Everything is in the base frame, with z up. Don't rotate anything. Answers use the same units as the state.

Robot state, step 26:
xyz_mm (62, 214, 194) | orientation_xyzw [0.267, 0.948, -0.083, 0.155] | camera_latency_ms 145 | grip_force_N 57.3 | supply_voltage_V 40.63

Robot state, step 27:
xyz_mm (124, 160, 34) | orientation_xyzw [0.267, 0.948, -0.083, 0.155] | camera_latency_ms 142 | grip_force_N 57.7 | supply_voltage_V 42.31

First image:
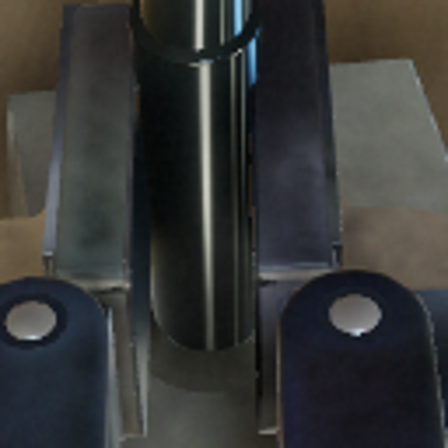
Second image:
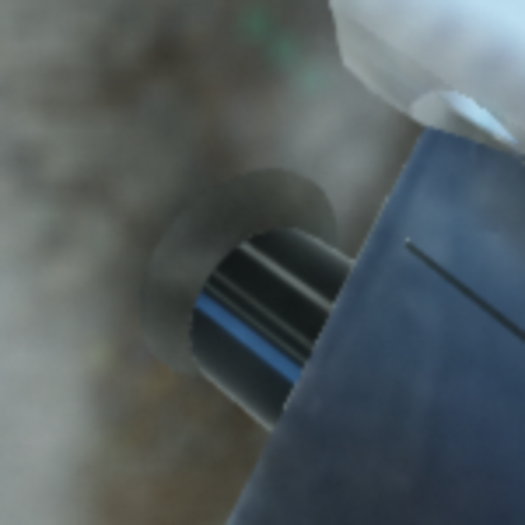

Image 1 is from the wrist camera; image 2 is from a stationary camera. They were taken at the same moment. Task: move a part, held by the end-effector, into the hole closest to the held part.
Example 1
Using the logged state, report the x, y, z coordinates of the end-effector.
(124, 160, 34)
